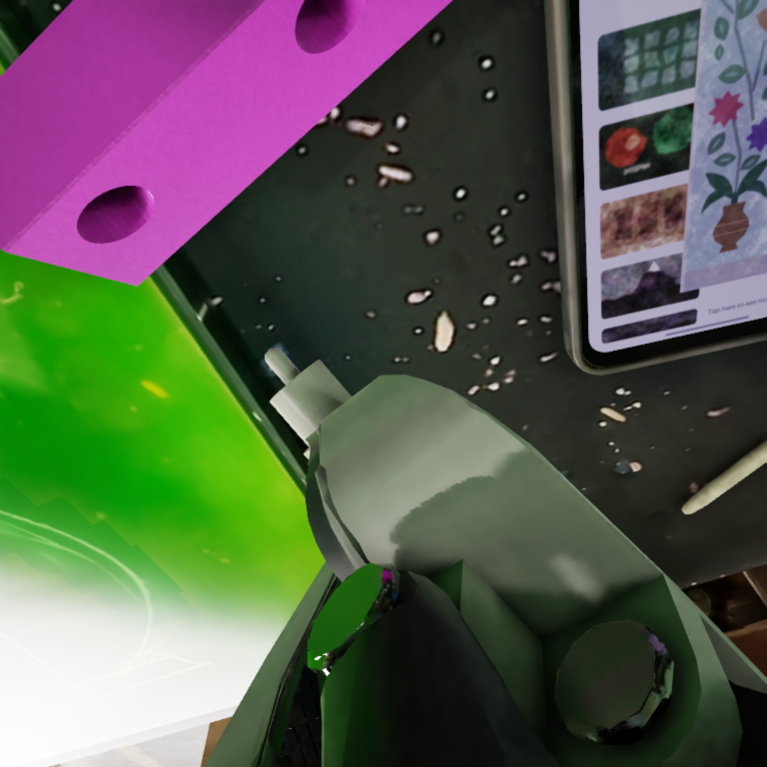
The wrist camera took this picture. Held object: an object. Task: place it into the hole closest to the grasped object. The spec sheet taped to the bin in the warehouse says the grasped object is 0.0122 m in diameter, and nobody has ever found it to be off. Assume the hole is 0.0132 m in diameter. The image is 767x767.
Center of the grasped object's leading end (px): [268, 349]
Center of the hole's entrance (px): [117, 215]
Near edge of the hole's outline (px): [99, 194]
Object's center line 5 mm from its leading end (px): [290, 375]
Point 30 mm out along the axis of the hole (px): [221, 359]
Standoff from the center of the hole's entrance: 34.6 mm
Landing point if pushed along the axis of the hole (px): [139, 177]
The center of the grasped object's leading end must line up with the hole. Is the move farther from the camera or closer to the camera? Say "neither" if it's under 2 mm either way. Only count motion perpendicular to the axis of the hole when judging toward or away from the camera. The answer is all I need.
Farther
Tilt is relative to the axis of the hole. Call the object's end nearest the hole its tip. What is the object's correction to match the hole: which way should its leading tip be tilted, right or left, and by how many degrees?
Right, 4 degrees
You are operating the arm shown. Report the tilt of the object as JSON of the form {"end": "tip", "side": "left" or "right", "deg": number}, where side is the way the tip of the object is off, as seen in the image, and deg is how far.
{"end": "tip", "side": "left", "deg": 4}
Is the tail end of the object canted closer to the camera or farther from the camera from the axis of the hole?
Farther
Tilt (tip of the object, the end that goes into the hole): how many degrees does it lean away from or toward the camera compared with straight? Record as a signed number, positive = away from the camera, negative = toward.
-8°
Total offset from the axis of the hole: 8.4 mm
